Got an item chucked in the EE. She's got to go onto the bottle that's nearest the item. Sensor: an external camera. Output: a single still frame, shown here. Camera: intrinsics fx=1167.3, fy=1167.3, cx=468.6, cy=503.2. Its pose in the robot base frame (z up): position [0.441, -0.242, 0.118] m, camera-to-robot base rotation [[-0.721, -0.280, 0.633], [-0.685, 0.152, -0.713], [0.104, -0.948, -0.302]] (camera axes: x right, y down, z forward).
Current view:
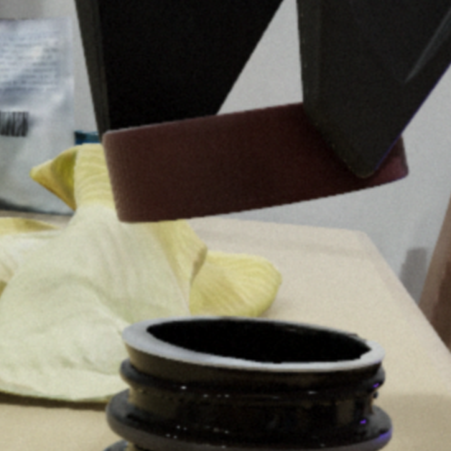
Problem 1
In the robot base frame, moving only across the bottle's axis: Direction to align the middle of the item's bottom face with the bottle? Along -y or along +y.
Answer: +y
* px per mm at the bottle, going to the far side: 1.3
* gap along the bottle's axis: 18.8 mm
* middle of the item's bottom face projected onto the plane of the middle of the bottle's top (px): (259, 330)
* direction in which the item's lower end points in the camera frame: [0.14, 0.93, 0.34]
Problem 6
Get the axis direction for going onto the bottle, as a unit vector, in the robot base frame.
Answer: [0.00, 0.00, -1.00]
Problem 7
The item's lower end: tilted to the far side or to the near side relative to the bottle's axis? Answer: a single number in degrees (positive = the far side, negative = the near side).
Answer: 0.1
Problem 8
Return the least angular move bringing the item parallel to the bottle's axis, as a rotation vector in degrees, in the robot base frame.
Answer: [11, -9, 0]
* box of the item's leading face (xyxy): [118, 172, 409, 223]
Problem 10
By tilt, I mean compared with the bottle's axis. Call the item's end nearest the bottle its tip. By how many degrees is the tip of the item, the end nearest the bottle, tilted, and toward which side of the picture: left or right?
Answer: 14.2° to the right
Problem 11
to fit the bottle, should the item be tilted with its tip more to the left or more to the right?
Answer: left
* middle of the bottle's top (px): (256, 338)
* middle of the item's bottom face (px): (265, 196)
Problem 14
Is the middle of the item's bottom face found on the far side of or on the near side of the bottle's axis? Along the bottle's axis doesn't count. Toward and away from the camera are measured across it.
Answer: far side
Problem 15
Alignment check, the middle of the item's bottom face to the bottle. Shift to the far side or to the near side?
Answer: near side
